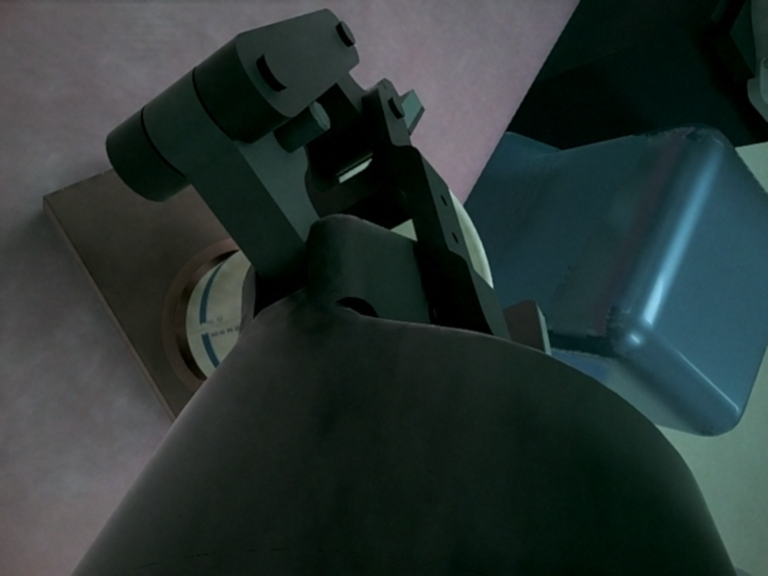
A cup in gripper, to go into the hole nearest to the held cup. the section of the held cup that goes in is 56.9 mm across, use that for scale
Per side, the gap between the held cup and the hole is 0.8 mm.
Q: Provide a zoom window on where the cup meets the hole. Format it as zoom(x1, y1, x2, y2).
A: zoom(130, 200, 410, 480)
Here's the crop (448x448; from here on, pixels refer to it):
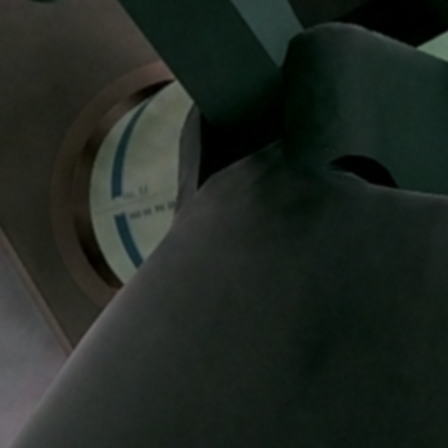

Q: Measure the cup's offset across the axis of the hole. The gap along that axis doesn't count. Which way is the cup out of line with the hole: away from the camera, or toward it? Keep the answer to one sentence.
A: It is out of line toward the camera.

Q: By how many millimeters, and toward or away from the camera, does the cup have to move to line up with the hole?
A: 3.7 mm away from the camera.

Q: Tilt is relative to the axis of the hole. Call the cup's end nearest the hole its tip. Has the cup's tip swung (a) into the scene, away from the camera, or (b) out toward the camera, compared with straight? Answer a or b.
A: b

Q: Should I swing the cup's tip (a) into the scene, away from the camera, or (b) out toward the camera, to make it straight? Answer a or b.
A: a

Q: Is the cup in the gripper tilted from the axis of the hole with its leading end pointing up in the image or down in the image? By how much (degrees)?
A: Down, 17°

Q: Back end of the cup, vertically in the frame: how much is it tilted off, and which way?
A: 17°, up

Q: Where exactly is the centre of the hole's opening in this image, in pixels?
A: (195, 196)

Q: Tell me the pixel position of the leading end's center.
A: (193, 203)

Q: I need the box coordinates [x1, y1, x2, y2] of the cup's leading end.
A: [88, 94, 281, 316]

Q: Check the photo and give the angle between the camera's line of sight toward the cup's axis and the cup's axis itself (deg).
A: 34°

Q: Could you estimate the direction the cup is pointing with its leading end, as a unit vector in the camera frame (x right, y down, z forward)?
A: [-0.71, 0.19, 0.68]

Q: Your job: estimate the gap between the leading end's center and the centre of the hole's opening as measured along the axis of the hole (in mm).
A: 11.0 mm

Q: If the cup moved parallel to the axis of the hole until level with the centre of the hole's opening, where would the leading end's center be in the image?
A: (179, 199)

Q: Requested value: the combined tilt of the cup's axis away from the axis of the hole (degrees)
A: 20°
